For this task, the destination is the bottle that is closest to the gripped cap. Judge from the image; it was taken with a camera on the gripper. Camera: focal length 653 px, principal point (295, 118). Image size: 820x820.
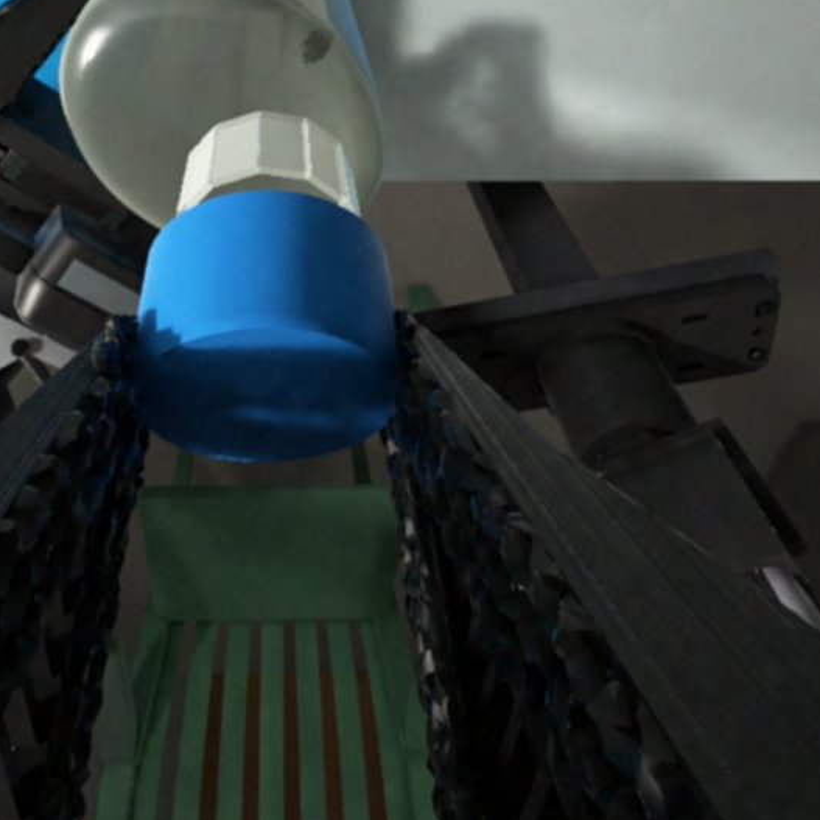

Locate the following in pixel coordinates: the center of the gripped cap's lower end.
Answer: (268, 273)
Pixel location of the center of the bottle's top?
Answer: (267, 246)
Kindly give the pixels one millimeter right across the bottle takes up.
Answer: 5.9
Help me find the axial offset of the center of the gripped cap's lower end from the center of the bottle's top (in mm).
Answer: 6.6
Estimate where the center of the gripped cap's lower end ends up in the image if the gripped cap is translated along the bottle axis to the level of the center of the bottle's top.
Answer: (268, 246)
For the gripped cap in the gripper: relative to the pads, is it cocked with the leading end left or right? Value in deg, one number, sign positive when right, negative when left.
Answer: 0
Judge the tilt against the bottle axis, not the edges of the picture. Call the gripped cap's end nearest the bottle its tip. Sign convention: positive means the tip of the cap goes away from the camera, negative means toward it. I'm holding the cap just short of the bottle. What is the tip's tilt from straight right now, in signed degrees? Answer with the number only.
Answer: -10
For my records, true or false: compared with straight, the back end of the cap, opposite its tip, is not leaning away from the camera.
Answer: False
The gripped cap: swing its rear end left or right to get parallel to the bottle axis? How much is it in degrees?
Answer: 0 degrees
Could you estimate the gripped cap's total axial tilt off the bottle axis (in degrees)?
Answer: 10
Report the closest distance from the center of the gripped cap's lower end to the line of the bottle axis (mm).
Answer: 0.1
